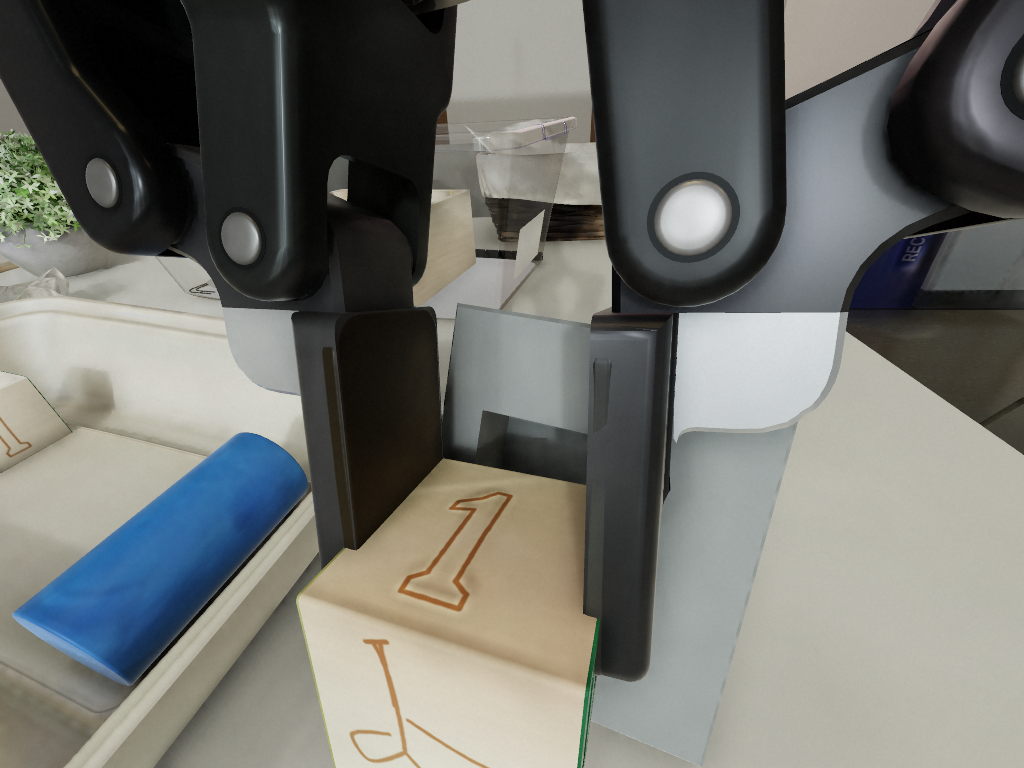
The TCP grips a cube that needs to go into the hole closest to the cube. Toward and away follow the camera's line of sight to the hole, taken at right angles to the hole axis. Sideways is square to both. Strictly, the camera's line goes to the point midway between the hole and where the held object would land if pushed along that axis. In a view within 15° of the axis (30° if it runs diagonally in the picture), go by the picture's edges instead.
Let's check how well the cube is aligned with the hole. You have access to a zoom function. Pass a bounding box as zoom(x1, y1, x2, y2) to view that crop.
zoom(260, 218, 810, 768)
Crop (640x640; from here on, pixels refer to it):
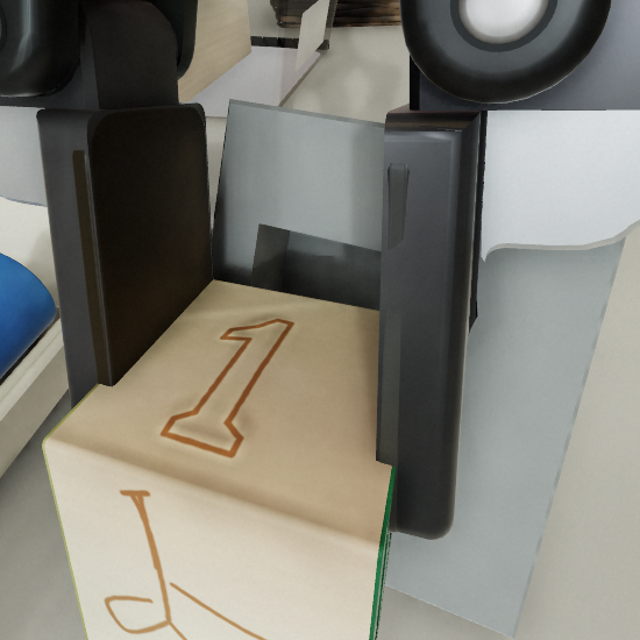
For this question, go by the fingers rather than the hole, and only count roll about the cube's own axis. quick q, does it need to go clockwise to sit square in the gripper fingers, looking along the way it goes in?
no
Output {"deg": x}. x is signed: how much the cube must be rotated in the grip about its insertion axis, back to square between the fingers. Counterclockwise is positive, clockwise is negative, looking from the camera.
{"deg": 3.4}
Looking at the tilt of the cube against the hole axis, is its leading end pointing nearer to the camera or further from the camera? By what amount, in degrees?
nearer, 12.5 degrees
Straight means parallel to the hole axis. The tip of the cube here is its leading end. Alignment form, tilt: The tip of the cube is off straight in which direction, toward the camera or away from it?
The tip is off straight by 12.5° toward the camera.
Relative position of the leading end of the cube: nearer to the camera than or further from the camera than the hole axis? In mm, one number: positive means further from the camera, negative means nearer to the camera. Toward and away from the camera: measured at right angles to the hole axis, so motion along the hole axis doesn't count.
5.7
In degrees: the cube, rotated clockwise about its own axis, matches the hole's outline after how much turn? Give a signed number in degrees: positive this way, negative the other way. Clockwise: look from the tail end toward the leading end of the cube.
4.5
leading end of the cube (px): (301, 384)
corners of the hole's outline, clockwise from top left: (259, 223), (468, 271), (423, 472), (231, 405)
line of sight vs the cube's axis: 44.6 degrees
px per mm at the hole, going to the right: 6.9
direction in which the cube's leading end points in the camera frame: [0.31, -0.34, 0.89]
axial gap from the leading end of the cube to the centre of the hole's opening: 5.3 mm
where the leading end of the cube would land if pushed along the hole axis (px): (311, 367)
